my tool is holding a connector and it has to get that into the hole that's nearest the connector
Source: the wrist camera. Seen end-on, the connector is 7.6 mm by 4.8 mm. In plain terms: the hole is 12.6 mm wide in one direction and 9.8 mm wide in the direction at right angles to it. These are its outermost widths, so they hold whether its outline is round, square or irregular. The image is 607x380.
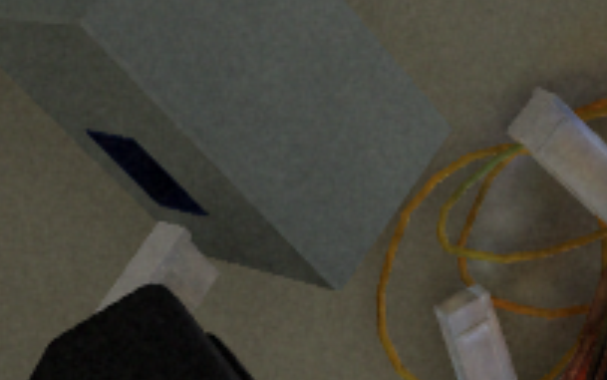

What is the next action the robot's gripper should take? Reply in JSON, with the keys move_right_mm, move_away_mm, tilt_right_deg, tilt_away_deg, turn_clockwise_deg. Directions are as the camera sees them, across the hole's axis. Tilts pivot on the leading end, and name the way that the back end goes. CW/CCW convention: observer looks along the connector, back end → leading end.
{"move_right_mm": -8.4, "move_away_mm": 5.8, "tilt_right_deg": -1, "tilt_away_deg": 1, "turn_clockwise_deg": -3}
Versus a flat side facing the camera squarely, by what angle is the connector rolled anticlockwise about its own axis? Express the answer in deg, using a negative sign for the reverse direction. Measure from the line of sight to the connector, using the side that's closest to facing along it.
-35
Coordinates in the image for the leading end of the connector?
(193, 244)
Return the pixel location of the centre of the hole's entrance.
(147, 173)
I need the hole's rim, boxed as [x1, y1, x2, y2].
[87, 132, 207, 214]
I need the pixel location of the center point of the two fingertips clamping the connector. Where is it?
(137, 342)
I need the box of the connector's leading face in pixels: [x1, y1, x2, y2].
[160, 220, 221, 267]
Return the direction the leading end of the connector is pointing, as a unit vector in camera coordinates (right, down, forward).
[0.54, -0.78, 0.32]
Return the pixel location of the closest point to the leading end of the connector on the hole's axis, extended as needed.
(121, 208)
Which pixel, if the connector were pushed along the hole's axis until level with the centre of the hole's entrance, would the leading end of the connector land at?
(219, 208)
